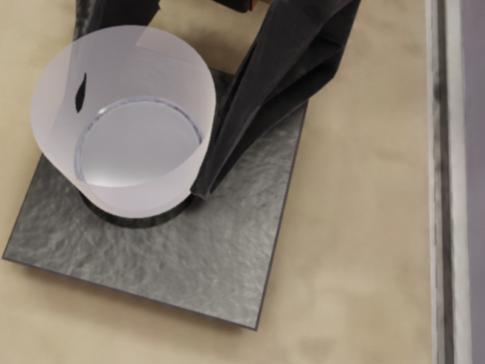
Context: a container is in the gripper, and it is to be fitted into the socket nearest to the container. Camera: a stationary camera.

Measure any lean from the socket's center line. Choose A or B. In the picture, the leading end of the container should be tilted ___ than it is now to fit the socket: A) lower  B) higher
B
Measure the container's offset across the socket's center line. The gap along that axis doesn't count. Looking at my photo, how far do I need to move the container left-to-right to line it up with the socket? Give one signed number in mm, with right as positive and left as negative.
-0.6 mm
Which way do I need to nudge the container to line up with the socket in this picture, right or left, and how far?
Left, 0.6 mm
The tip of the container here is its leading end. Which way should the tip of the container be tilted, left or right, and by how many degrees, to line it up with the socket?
Left, 7 degrees
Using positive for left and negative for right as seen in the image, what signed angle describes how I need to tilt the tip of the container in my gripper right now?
7°
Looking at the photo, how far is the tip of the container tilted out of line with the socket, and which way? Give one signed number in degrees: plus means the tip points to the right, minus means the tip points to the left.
7°
